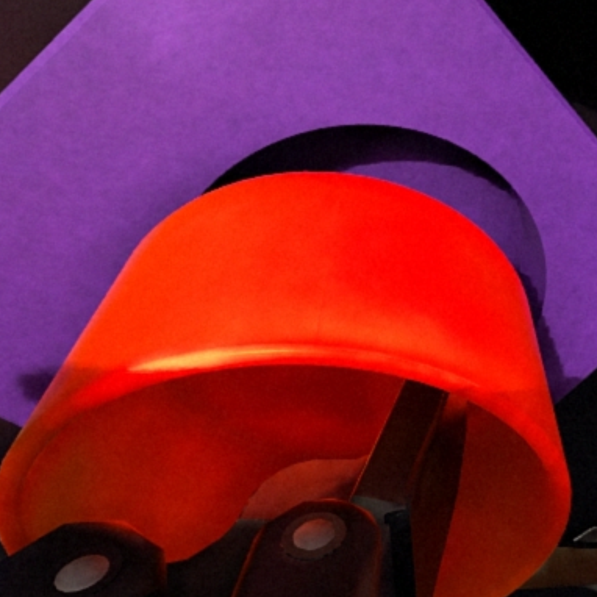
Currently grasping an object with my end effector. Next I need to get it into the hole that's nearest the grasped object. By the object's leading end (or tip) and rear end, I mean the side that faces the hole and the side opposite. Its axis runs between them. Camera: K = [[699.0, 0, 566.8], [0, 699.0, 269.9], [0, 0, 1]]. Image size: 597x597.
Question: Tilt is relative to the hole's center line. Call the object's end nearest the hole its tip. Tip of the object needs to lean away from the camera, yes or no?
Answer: Yes
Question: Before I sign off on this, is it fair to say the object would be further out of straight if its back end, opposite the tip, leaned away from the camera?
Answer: Yes
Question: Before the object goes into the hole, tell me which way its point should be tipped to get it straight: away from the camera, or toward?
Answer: Away
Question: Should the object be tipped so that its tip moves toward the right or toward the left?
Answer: Its tip should move toward the left.
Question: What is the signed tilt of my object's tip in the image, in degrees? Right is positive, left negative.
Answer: 9°
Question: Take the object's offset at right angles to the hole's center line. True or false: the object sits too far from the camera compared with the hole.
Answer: False
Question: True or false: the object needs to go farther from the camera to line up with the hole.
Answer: True
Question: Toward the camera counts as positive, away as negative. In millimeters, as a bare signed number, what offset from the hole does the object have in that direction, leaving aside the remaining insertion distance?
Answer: 1.6
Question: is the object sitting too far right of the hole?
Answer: no
